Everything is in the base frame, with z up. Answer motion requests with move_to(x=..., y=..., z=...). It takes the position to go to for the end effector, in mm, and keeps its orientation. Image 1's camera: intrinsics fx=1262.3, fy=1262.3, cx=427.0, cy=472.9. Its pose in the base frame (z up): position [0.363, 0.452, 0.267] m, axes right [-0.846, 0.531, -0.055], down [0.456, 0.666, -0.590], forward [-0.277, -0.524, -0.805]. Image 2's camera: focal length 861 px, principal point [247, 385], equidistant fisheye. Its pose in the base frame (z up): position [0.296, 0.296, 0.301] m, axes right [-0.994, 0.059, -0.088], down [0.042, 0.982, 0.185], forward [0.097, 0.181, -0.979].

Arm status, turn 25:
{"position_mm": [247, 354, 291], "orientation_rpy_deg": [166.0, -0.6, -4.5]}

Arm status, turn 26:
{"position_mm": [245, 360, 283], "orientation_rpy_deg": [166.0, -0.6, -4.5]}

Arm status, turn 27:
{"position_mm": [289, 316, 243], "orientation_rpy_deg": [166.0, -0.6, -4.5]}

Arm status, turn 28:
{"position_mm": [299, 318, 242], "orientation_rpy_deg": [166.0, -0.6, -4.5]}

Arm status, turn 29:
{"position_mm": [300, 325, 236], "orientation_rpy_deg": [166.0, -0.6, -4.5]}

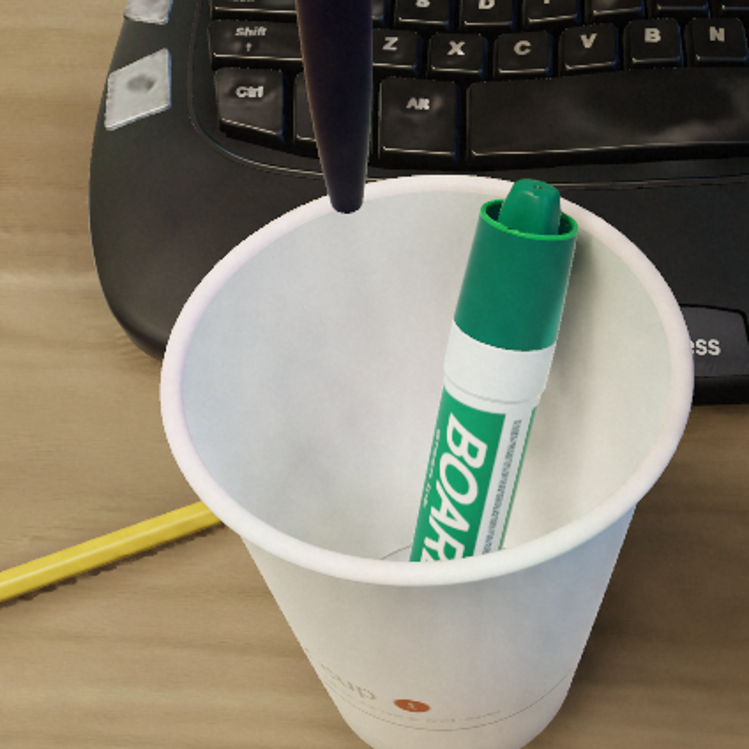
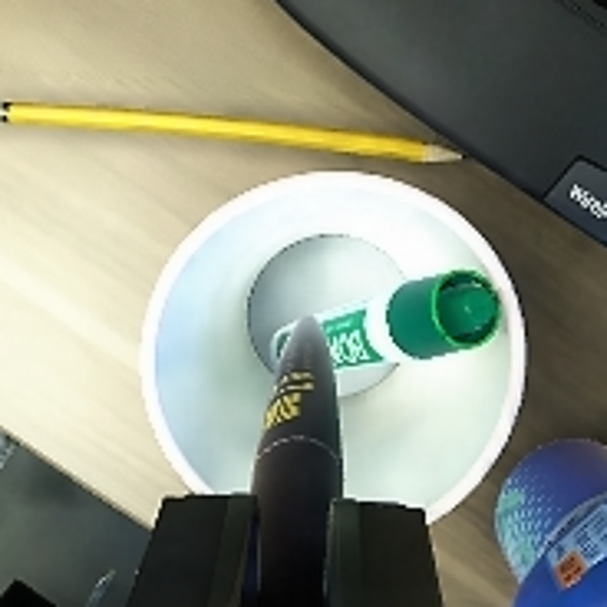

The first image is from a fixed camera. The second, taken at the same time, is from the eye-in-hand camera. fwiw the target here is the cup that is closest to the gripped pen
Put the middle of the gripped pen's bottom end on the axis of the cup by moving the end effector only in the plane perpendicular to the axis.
move_to(x=295, y=337, z=236)
